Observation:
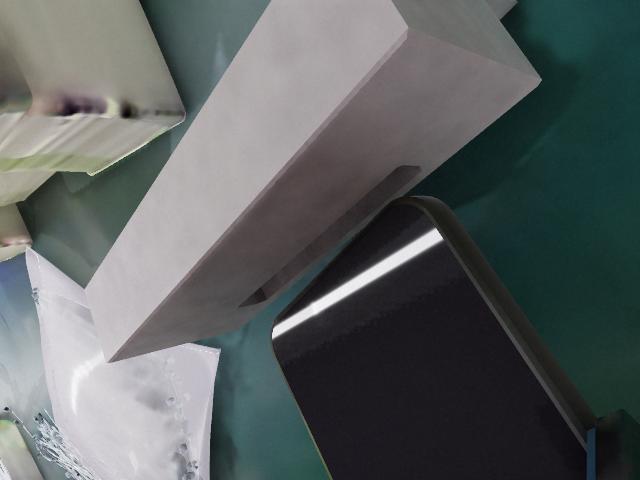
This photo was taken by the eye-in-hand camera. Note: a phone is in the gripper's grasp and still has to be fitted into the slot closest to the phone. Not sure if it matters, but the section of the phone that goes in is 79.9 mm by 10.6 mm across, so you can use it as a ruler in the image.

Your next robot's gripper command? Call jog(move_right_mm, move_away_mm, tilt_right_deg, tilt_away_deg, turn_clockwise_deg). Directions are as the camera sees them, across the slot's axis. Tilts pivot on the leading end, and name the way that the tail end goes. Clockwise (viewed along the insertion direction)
jog(-2.1, -1.8, -3, 4, 1)
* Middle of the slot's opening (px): [318, 247]
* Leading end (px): [334, 265]
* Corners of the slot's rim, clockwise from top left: [236, 308], [399, 165], [427, 166], [264, 302]
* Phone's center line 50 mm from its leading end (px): [422, 424]
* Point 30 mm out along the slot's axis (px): [362, 339]
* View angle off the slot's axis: 72.9 degrees
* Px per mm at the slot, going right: 3.3
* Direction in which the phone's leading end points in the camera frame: [-0.45, -0.81, 0.37]
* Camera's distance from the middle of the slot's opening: 14.9 cm
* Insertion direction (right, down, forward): [-0.41, -0.86, 0.31]
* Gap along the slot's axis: 6.7 mm
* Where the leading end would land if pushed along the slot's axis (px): [325, 246]
